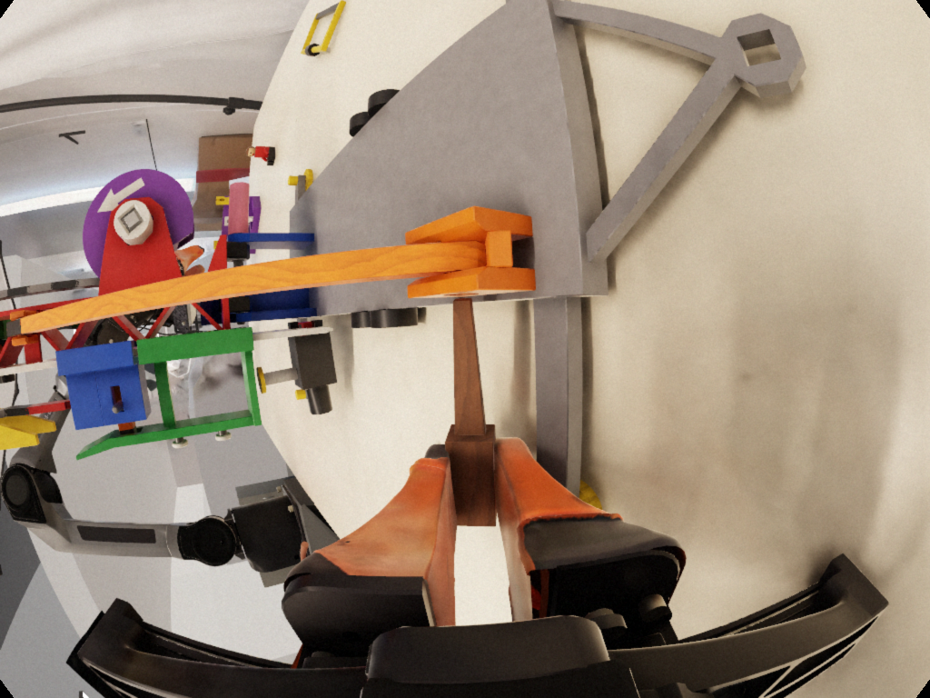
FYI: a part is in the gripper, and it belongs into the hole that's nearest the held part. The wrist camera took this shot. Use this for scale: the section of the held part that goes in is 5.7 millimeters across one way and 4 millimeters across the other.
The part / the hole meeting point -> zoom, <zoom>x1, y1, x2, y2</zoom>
<zoom>400, 270, 550, 420</zoom>
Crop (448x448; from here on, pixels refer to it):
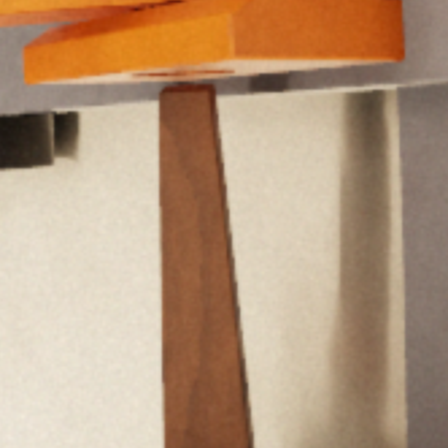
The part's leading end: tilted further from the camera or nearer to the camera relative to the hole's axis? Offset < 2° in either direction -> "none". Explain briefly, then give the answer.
If it were straight, the part would be seen about 88° from end-on
It's seen about 97° from end-on
Its rear end leans 97 - 88 = 9° further from the camera, so its leading end points nearer to the camera
So: nearer
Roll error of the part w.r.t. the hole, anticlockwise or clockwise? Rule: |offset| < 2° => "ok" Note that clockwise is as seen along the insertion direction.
anticlockwise
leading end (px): x=186, y=87
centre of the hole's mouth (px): x=182, y=72
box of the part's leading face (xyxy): [156, 83, 216, 91]
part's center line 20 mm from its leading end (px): x=199, y=297
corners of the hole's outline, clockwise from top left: x=133, y=74, x=229, y=67, x=228, y=70, x=136, y=76
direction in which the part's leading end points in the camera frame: [-0.06, -0.97, -0.25]
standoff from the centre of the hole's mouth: 1.5 mm
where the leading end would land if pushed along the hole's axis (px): x=185, y=70
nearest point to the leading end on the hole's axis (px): x=183, y=88
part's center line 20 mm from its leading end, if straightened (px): x=201, y=304
